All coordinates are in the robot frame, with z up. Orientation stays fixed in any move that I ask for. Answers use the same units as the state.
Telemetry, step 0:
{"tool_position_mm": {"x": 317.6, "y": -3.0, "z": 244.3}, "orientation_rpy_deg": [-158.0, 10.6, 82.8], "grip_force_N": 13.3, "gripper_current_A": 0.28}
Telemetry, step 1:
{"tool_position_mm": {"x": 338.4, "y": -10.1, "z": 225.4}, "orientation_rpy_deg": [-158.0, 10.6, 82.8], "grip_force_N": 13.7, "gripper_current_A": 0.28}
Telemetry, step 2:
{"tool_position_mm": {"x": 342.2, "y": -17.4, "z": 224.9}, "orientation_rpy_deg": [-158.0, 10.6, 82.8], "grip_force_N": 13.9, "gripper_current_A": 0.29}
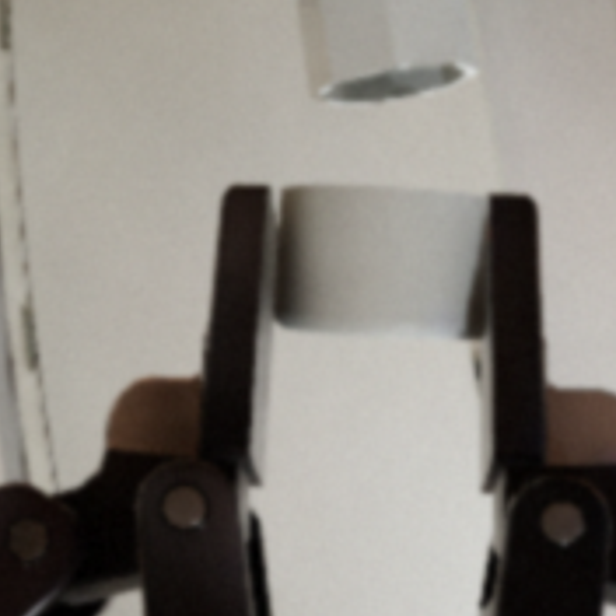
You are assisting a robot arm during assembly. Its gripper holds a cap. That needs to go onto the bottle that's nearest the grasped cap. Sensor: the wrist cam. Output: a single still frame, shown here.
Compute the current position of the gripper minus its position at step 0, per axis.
{"x": 24.6, "y": -14.4, "z": -19.4}
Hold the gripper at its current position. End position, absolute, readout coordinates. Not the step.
{"x": 342.2, "y": -17.4, "z": 224.9}
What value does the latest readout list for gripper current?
0.29 A
